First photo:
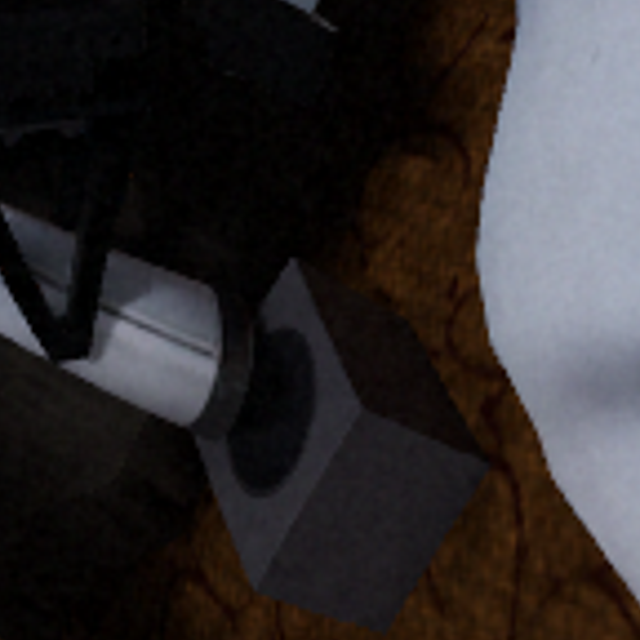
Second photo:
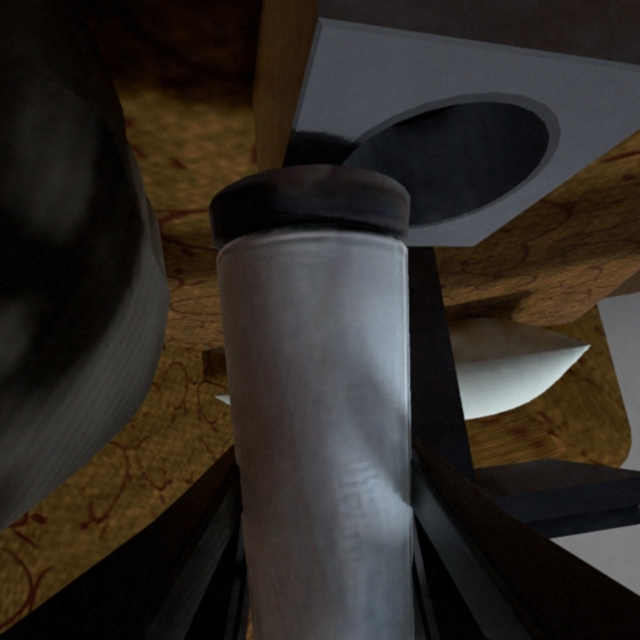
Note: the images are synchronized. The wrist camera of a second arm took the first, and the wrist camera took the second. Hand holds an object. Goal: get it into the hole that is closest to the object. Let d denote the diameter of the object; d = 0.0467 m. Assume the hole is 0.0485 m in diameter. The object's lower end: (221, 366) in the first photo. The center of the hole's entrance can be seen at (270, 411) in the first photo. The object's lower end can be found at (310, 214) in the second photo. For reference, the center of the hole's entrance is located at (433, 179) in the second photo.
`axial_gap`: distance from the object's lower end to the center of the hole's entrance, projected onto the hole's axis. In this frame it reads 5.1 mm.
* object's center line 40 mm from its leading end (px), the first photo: (117, 322)
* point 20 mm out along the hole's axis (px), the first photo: (219, 386)
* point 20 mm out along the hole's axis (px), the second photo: (448, 257)
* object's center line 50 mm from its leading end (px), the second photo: (323, 430)
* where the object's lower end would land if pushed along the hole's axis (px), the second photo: (308, 195)
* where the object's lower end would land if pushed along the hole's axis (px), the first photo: (233, 373)
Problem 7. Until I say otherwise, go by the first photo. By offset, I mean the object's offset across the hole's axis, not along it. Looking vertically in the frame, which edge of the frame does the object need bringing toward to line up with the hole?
The bottom edge
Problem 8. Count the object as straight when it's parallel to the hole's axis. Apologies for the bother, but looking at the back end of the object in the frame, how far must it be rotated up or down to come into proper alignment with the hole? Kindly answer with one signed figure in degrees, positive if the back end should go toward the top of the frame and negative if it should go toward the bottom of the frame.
+4°
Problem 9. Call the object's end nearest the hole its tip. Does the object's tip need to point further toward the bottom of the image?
Yes
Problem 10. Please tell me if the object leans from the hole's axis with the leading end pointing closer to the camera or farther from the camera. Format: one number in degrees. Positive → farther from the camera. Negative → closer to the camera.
-4
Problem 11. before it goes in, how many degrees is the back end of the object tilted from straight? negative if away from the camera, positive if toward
-4°
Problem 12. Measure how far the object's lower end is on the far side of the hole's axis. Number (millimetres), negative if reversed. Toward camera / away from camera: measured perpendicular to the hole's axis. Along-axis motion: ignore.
30
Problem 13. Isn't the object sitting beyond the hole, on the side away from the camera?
Yes
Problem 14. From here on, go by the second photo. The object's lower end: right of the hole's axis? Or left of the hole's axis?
left
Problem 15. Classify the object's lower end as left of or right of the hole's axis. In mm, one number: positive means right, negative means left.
-30
